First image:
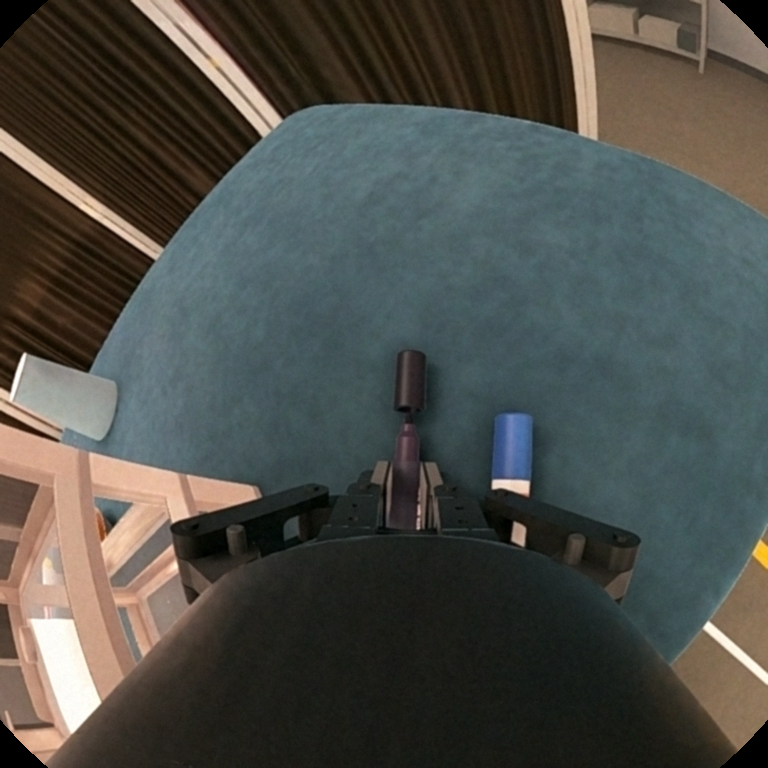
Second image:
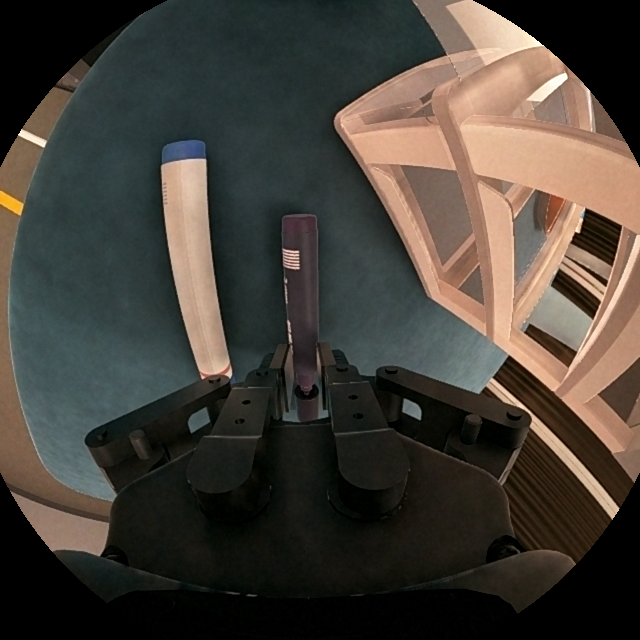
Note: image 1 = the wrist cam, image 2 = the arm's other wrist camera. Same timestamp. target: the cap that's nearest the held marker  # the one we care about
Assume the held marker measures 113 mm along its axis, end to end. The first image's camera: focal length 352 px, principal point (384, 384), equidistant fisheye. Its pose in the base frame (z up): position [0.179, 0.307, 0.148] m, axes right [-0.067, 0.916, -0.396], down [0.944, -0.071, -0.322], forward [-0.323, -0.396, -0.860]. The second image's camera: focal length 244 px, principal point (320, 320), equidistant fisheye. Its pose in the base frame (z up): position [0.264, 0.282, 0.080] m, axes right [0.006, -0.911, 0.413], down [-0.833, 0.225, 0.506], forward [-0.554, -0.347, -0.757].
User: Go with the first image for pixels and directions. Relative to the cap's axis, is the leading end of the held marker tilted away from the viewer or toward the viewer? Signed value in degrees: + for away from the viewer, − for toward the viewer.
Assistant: -3
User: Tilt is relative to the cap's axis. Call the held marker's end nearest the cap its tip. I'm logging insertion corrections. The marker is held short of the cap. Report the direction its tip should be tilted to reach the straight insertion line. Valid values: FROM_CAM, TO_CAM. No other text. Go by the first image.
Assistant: FROM_CAM
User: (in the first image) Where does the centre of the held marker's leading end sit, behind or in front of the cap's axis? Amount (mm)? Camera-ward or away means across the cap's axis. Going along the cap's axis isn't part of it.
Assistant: 5 mm in front
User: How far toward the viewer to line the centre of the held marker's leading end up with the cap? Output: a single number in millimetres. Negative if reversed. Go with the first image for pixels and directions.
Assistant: -5
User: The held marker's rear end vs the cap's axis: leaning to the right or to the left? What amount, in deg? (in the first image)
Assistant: 0 degrees
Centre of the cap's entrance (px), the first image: (409, 410)
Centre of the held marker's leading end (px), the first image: (409, 412)
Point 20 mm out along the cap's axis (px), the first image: (407, 446)
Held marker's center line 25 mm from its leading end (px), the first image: (406, 460)
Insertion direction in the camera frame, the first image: [0.07, -0.94, 0.32]
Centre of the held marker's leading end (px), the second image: (306, 394)
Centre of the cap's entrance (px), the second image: (306, 390)
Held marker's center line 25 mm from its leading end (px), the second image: (305, 367)
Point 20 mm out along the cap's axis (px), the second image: (305, 371)
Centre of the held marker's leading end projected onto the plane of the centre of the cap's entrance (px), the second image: (306, 396)
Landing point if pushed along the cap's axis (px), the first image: (409, 407)
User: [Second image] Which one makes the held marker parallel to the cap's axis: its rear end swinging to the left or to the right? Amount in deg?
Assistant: 0 degrees
